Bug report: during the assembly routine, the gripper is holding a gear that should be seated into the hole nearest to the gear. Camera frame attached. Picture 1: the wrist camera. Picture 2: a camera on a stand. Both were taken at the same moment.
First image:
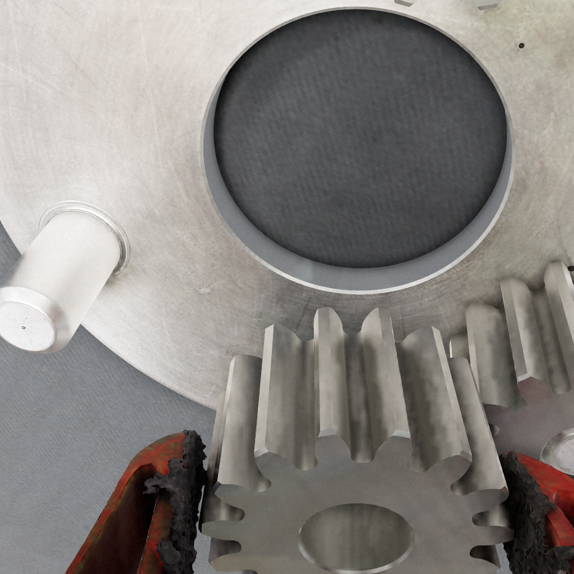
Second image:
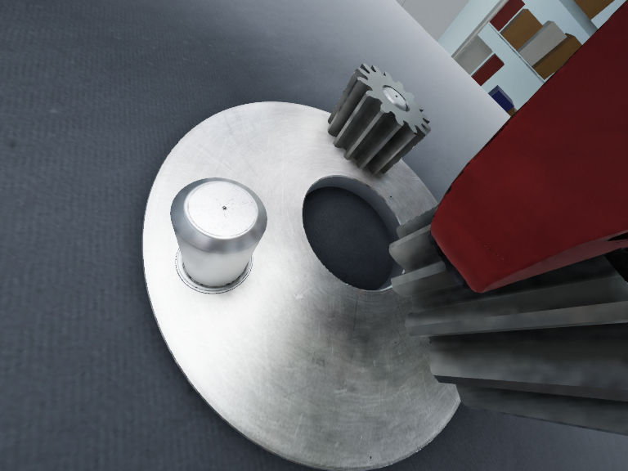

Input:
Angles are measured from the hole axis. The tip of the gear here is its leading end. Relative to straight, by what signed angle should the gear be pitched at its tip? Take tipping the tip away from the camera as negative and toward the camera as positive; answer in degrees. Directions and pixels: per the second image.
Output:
-7.6°
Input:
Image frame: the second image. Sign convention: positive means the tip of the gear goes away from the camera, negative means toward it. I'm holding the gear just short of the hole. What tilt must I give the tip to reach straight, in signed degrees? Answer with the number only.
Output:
7.6
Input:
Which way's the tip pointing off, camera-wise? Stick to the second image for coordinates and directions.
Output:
Toward the camera.
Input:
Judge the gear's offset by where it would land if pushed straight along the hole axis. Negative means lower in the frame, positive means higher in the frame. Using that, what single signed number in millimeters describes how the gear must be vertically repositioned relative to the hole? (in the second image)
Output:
+30.1 mm
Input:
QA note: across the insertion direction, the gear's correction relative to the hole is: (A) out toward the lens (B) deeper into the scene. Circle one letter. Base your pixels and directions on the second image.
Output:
B
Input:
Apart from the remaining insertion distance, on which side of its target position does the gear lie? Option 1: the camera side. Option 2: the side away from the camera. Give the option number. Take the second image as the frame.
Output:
1
